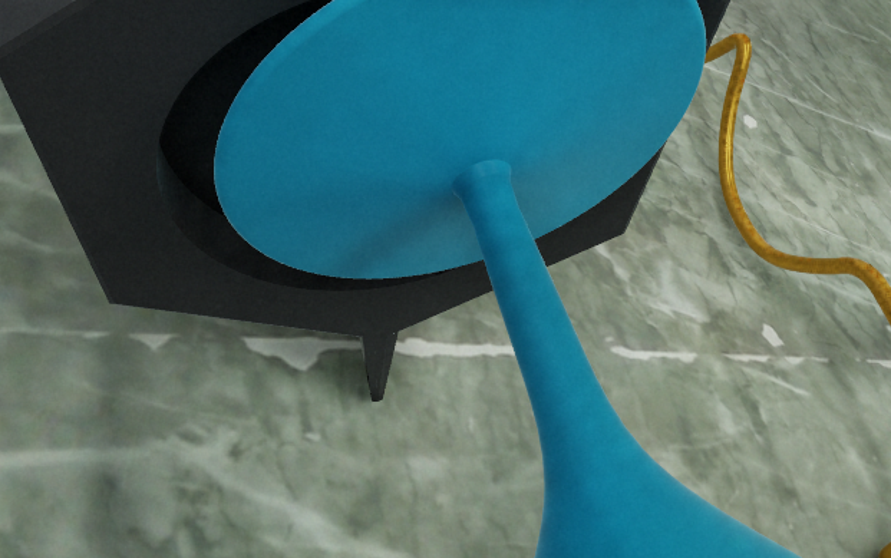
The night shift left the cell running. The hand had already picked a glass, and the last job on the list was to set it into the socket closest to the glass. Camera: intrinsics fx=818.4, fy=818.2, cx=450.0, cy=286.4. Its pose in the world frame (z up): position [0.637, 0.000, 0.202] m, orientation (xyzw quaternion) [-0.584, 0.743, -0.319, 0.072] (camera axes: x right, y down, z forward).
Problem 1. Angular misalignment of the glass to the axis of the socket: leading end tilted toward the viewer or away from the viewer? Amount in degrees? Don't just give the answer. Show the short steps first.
If it were straight, the glass would be seen about 50° from end-on
It's seen about 56° from end-on
Its back end leans 56 - 50 = 6° away from the viewer, so its leading end points toward the viewer
Final answer: Toward, 6 degrees
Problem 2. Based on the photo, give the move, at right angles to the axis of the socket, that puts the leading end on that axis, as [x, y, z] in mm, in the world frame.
[0.5, 5.9, -19.7]
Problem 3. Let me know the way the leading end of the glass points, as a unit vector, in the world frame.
[1.00, 0.01, 0.08]
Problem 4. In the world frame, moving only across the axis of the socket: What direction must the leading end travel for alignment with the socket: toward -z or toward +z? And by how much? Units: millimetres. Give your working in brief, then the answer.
Move to the right ≈ -13.6 mm, along [-0.08, -0.91, 0.42]
Move away from the viewer ≈ 15.4 mm, along [-0.04, -0.41, -0.91]
z: -13.6 × 0.42 + 15.4 × -0.91 = -19.7 mm
Final answer: -z, 19.7 mm
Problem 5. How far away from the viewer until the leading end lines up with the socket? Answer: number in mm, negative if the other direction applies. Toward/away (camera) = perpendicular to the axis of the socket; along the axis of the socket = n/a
15.4
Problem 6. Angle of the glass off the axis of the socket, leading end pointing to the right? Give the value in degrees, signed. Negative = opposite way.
-4
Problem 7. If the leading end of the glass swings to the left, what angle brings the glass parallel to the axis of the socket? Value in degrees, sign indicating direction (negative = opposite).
-4
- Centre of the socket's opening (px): (388, 169)
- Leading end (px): (465, 138)
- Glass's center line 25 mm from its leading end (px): (519, 277)
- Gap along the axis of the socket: 11.3 mm
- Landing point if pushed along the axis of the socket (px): (449, 87)
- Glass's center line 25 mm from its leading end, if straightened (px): (507, 271)
